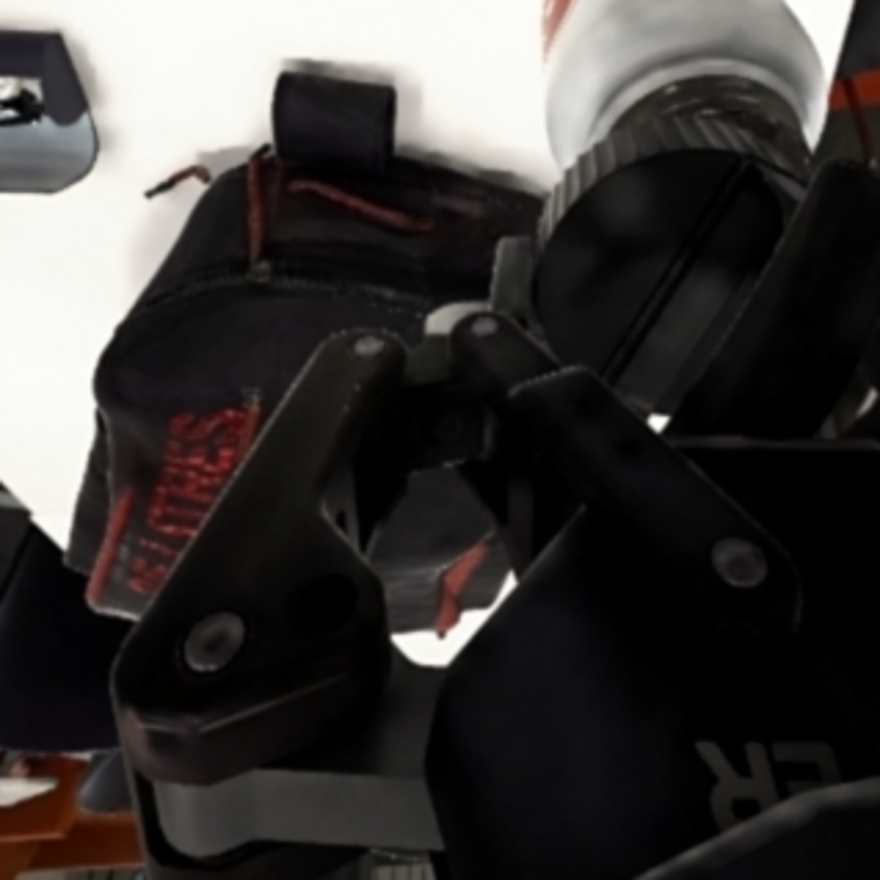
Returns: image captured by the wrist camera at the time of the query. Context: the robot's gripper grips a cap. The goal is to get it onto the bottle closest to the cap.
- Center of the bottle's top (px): (711, 192)
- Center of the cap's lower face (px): (673, 243)
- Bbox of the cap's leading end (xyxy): [537, 114, 810, 355]
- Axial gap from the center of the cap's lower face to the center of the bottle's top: 0.0226 m
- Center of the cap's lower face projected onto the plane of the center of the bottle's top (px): (658, 183)
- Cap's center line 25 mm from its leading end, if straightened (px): (694, 325)
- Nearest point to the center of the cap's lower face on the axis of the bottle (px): (731, 252)
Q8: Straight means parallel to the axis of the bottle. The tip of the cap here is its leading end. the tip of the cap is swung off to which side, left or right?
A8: left
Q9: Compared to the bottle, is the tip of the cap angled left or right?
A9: Left.
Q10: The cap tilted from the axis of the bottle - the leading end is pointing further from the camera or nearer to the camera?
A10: Further
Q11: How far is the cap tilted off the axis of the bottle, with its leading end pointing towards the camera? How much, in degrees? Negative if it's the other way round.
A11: -17
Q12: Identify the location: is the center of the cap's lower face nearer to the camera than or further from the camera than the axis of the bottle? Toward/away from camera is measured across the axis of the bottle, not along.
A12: Nearer
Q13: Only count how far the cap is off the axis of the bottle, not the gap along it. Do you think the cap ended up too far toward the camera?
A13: Yes
